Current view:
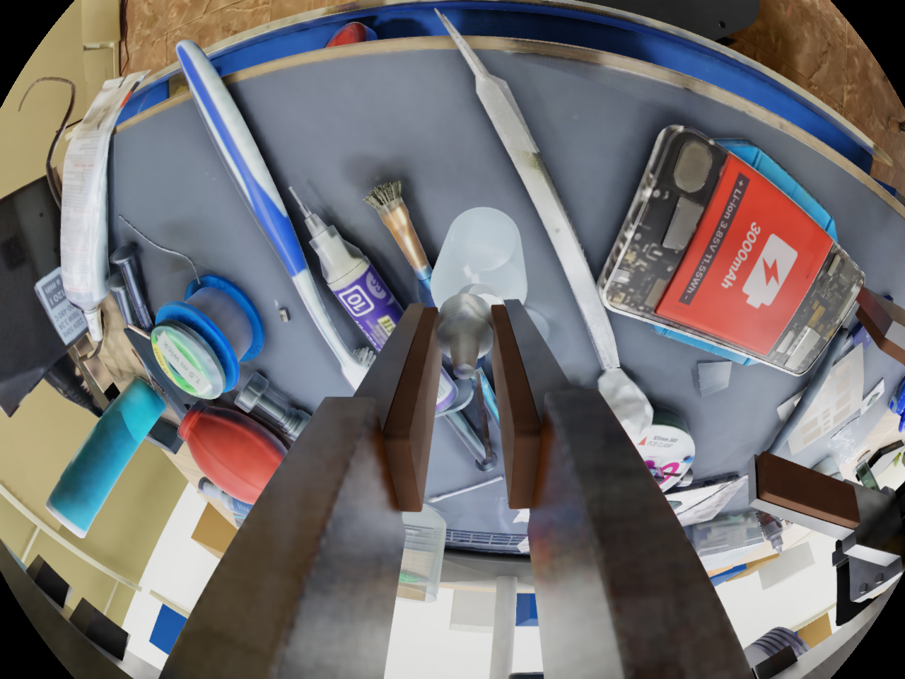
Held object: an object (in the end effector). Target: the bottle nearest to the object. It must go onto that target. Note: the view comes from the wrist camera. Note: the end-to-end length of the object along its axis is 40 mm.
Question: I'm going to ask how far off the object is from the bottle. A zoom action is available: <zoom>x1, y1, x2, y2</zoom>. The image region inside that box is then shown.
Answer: <zoom>380, 270, 570, 460</zoom>
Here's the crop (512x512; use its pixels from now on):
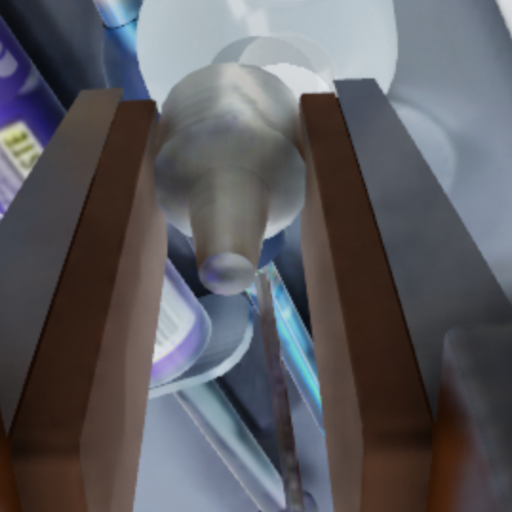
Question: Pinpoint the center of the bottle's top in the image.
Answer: [283, 109]
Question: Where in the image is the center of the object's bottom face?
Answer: [231, 125]
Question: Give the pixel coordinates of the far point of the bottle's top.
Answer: [278, 152]
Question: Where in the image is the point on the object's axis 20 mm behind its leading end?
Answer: [226, 276]
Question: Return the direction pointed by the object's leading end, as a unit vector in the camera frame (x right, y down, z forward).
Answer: [0.05, -0.59, 0.80]
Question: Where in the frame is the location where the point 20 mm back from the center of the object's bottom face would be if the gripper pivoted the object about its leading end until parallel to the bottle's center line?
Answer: [209, 277]
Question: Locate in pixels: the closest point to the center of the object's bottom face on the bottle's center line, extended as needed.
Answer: [282, 129]
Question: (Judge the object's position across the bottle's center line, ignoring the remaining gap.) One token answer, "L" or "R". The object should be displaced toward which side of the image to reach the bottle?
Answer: R
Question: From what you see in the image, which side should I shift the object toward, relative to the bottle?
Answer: The right
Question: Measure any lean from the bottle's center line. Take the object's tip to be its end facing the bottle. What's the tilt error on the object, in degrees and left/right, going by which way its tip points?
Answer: 3.5° left
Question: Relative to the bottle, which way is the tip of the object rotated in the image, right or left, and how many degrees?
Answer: Left, 3.5 degrees
